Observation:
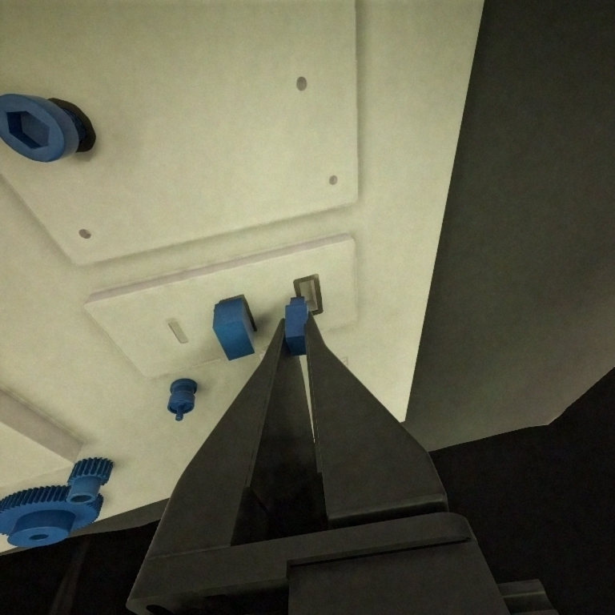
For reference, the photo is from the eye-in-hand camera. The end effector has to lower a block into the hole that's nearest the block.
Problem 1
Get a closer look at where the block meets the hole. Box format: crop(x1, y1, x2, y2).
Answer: crop(240, 270, 350, 380)
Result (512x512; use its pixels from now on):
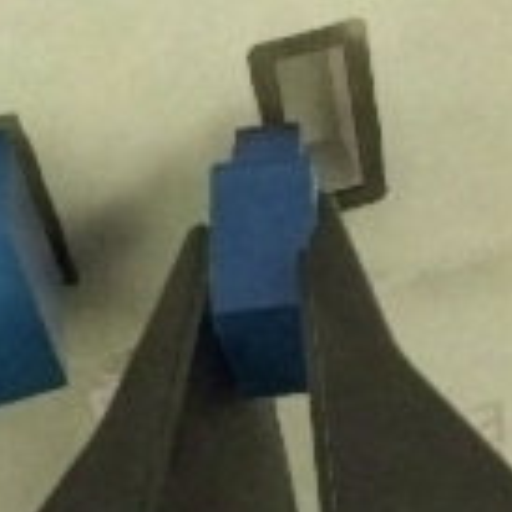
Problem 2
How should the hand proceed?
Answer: Tilt the block's tail end 11.1 deg to the right and 12.0 deg further from the camera, pivoting on its leading end. Move the block 6.8 mm to the right and 3.1 mm nearer to the camera. Then guide it straight in.
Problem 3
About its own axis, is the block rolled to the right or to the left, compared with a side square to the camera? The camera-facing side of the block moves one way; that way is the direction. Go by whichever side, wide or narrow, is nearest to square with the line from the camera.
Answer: left
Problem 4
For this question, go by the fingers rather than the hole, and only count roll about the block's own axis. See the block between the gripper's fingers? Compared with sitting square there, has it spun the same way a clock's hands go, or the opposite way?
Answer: It has spun the same way as a clock's hands, by 10.5°.
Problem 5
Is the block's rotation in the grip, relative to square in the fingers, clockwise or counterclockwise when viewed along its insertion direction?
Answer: Clockwise
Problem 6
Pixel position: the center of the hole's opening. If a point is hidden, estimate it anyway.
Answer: (322,128)
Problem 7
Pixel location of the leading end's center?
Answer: (281,202)
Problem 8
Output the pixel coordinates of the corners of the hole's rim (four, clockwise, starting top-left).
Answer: (273,61), (344,43), (366,188), (301,205)
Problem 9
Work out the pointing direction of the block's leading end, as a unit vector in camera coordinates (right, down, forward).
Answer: [0.01, -0.49, 0.87]
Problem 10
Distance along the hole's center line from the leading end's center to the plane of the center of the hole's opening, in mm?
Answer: 5.3 mm
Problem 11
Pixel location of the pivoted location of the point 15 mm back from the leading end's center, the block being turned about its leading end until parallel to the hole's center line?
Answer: (316,297)
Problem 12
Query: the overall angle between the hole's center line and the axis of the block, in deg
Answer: 16.3 deg
